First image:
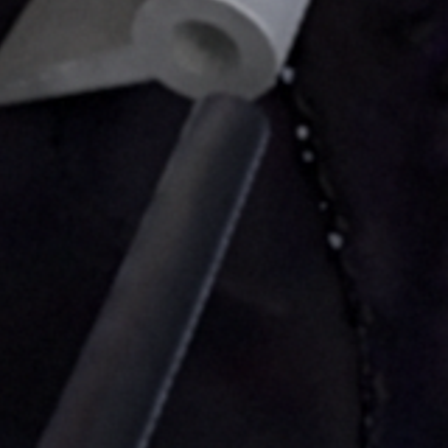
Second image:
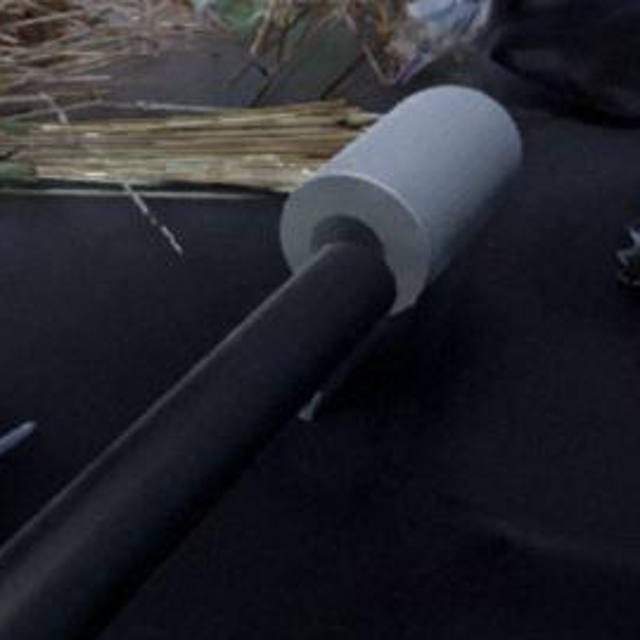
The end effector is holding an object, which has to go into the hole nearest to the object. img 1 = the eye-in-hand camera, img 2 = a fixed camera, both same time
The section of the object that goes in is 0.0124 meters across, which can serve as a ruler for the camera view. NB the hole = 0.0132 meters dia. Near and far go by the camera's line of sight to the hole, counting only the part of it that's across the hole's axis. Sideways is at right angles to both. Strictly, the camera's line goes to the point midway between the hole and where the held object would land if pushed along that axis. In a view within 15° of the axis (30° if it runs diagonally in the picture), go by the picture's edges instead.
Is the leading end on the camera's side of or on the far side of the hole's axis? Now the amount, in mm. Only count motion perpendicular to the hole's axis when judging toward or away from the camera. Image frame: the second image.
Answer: 8.1 mm to the camera's side
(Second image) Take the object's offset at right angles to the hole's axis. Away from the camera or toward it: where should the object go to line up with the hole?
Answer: Away from it
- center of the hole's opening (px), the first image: (203, 49)
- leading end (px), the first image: (231, 119)
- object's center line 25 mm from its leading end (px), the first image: (181, 239)
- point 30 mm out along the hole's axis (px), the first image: (139, 183)
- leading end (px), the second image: (352, 282)
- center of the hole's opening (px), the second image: (346, 252)
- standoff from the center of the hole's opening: 11.5 mm
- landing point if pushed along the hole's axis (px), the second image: (396, 238)
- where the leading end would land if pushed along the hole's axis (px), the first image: (252, 70)
